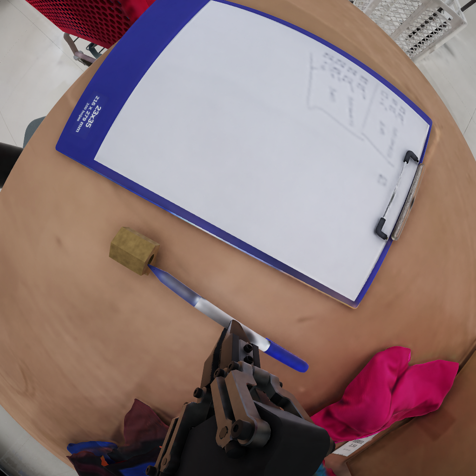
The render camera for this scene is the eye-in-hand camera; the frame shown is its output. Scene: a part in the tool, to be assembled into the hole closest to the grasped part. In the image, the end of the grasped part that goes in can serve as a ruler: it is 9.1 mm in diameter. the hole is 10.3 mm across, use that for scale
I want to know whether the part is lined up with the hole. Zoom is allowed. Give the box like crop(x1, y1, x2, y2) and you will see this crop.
crop(130, 210, 230, 310)
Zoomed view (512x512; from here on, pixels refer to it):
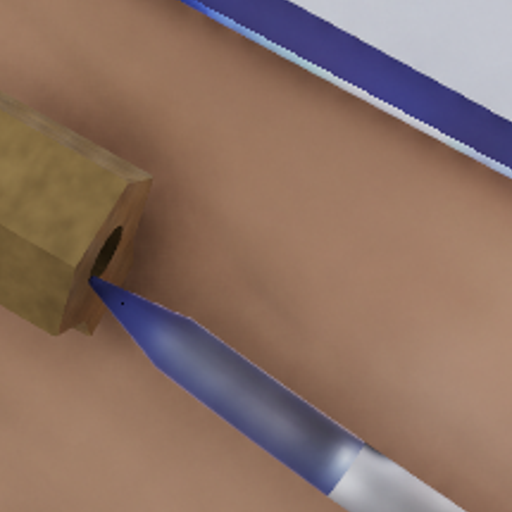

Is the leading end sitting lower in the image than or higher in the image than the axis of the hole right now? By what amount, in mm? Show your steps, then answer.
Leading end at (91, 279), hole at (105, 255)
Gap along the axis ≈ 0.4 mm
Pushed straight in, it lands at (88, 278)
Its miss has a component of 28.5 px down in the image
Scale that way ≈ 6.54 px/mm
Offset = 28.5 / 6.54 = 4.4 mm
So: Lower, 4.4 mm

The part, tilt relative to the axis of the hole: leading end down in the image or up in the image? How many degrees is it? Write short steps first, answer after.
Leading end at (91, 279)
50 mm back along its center line: (359, 478)
If it were straight, that would be at (385, 436)
The difference has a component of 49.6 px down in the image
At about 6.63 px/mm, that's 49.6 / 6.63 = 7.5 mm
Its tail end leans asin(7.5 / 50) = 9° that way, so its leading end points up in the image
So: Up, 9 degrees

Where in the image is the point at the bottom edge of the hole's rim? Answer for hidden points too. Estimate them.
(90, 285)

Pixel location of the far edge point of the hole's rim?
(111, 258)

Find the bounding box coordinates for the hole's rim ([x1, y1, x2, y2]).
[88, 225, 122, 284]

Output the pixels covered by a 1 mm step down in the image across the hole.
6.5

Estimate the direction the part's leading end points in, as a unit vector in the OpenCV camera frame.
[-0.81, -0.59, -0.04]

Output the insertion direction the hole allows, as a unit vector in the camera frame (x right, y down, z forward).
[-0.88, -0.46, -0.07]

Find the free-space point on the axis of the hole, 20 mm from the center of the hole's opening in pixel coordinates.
(218, 317)

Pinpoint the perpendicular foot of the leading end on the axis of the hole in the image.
(108, 256)
